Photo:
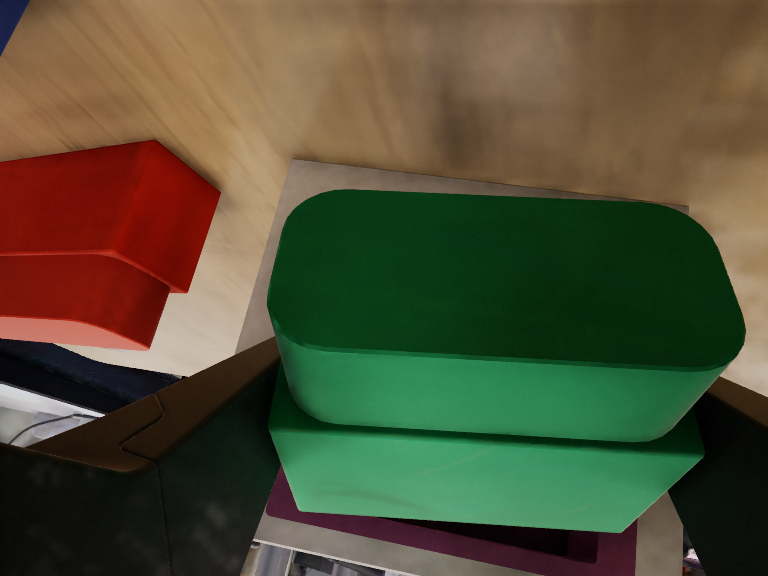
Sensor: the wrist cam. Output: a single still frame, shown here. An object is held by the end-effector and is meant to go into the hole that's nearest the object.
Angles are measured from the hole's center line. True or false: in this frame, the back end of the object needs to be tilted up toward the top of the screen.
False
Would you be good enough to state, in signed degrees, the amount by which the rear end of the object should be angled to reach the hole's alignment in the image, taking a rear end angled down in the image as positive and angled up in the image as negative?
+16.2°
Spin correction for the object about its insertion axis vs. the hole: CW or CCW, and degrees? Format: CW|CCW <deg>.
CW 8.0
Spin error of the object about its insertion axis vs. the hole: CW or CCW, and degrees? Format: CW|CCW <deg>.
CCW 8.0
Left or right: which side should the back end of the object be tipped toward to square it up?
Left
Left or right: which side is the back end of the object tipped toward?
Right
